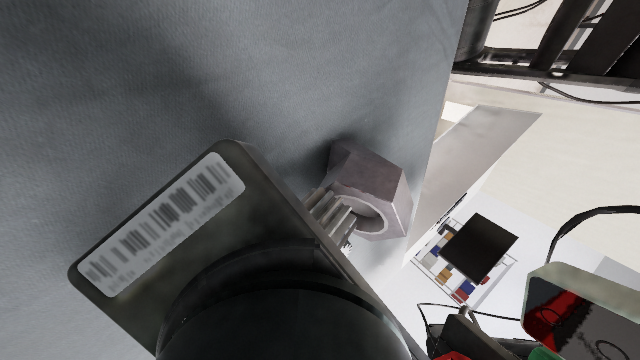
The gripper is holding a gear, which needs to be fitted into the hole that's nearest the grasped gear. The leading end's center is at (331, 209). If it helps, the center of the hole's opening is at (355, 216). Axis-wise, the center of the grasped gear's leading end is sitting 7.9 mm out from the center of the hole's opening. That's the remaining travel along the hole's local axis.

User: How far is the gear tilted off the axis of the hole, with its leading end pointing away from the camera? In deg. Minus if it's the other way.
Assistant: +4.6
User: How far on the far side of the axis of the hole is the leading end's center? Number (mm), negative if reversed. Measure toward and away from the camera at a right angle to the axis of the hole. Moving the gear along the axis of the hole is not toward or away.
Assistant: -7.1
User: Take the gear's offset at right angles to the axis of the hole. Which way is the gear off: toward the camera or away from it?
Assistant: Toward the camera, 7.1 mm.
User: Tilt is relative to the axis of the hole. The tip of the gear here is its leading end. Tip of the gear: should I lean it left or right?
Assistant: Left.
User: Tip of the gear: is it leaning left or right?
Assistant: Right.
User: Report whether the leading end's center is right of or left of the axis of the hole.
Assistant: Left
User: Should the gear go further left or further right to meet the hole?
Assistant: right
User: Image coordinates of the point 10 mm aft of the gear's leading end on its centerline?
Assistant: (323, 219)
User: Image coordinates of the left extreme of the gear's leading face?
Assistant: (309, 193)
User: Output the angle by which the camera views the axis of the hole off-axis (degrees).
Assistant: 61.6°
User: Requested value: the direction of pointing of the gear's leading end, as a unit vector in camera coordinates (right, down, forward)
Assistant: [0.60, -0.57, 0.56]
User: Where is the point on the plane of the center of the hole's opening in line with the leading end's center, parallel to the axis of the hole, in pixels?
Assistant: (336, 201)
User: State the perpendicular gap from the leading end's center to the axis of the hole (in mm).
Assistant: 19.3 mm
